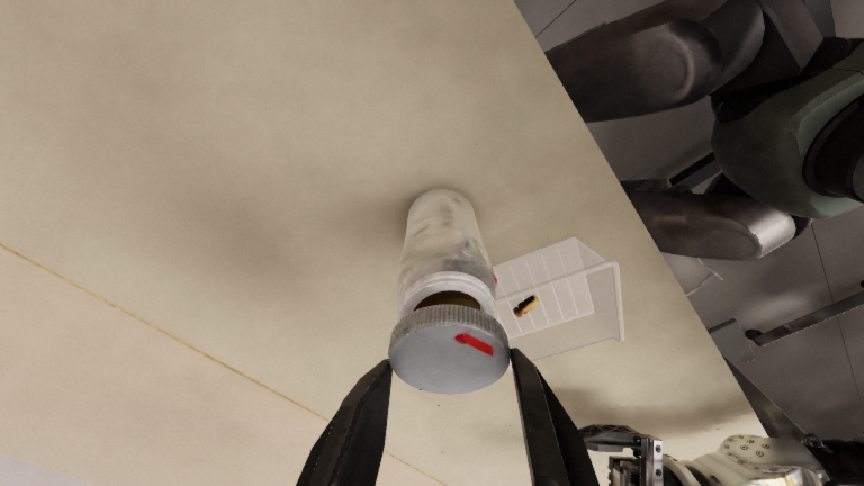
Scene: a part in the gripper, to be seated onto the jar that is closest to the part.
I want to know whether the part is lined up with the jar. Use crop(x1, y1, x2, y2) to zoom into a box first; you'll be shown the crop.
crop(380, 260, 540, 420)
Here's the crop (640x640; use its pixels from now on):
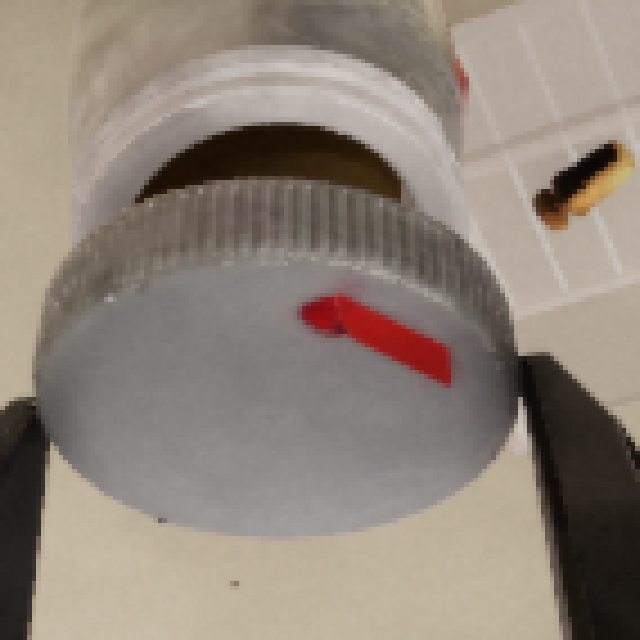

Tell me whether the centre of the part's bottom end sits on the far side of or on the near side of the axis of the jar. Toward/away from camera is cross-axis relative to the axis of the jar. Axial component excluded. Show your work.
Leading end at (273, 338), jar at (268, 245)
Gap along the axis ≈ 8.4 mm
Pushed straight on, it lands at (270, 280)
Its miss has a component of 35.7 px to the far side
Scale that way ≈ 6.44 px/mm
Offset = 35.7 / 6.44 = 5.5 mm
=> far side

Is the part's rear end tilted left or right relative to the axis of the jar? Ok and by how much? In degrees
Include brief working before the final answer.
Leading end at (273, 338)
10 mm back along its center line: (274, 423)
If it were straight, that would be at (278, 417)
The difference has a component of 4.8 px left
At about 9.86 px/mm, that's 4.8 / 9.86 = 0.5 mm
Its rear end leans asin(0.5 / 10) = 3° that way, so its leading end points right
=> 3 deg left

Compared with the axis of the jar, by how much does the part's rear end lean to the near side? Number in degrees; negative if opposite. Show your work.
Leading end at (273, 338)
10 mm back along its center line: (274, 423)
If it were straight, that would be at (278, 417)
The difference has a component of 6.1 px to the far side
At about 6.57 px/mm, that's 6.1 / 6.57 = 0.9 mm
Its rear end leans asin(0.9 / 10) = 5° that way, so its leading end points to the near side
=> -5

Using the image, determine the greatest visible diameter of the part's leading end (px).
470

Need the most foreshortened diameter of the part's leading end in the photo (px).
293

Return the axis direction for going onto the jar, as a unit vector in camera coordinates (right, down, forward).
[0.00, -0.49, 0.87]

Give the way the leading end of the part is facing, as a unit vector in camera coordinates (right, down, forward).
[0.04, -0.57, 0.82]

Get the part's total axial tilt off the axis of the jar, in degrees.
6
